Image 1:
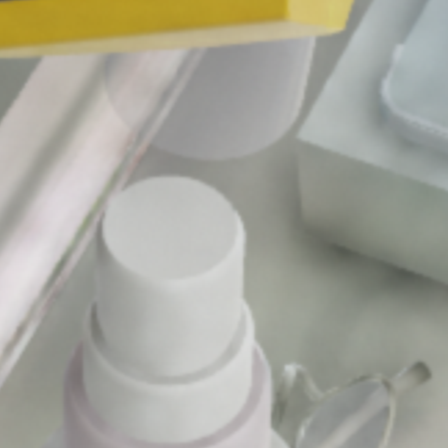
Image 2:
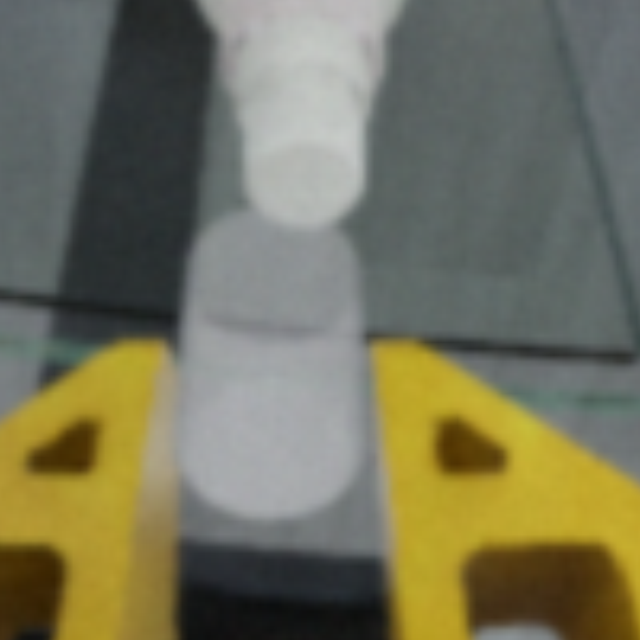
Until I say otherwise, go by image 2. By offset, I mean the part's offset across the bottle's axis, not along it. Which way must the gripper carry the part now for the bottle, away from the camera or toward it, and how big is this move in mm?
Away from the camera, 1.6 mm.

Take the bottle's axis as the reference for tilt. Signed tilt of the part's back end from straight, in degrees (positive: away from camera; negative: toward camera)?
-6°

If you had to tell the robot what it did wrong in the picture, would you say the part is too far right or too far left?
I'd say it's too far left.
